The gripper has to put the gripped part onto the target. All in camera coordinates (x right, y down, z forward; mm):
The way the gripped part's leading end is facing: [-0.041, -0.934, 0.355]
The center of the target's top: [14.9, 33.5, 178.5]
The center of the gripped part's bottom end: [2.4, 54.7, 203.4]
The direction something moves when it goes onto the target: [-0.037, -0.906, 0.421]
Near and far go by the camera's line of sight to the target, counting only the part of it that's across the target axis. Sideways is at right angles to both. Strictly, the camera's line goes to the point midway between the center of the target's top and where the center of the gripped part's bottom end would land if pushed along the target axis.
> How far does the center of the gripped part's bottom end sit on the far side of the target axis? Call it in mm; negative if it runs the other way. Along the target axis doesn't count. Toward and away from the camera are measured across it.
31

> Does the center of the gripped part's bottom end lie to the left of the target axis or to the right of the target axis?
Left

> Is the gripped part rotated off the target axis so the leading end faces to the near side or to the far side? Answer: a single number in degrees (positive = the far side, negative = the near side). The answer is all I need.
-4
